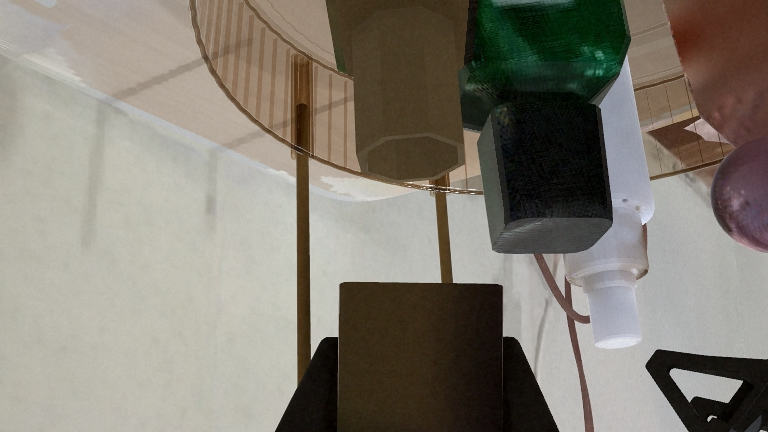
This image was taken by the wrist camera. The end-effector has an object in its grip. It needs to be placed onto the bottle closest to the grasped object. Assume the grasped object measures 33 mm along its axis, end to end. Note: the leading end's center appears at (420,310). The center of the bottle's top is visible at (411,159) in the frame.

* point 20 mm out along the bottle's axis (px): (417,250)
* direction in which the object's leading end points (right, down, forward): [0.02, -0.92, 0.40]
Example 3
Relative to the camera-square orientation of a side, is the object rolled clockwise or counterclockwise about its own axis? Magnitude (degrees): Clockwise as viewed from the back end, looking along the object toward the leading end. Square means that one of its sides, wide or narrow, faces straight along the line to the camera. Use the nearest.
0 deg
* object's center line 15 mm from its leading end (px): (419,392)
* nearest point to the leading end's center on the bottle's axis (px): (421,320)
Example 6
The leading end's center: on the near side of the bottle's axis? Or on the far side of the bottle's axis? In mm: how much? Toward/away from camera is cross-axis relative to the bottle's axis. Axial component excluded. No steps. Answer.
7.3 mm to the near side
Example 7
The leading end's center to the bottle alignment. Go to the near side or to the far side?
far side
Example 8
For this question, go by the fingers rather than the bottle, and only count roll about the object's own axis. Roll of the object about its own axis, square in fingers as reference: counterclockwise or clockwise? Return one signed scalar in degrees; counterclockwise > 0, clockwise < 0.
-2
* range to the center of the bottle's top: 17.4 cm
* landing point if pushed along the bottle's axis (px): (409,142)
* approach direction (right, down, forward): [-0.04, -0.92, 0.38]
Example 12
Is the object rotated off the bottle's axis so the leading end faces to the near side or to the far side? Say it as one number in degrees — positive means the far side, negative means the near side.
+1
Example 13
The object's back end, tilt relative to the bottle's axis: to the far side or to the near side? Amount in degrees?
1 deg to the near side
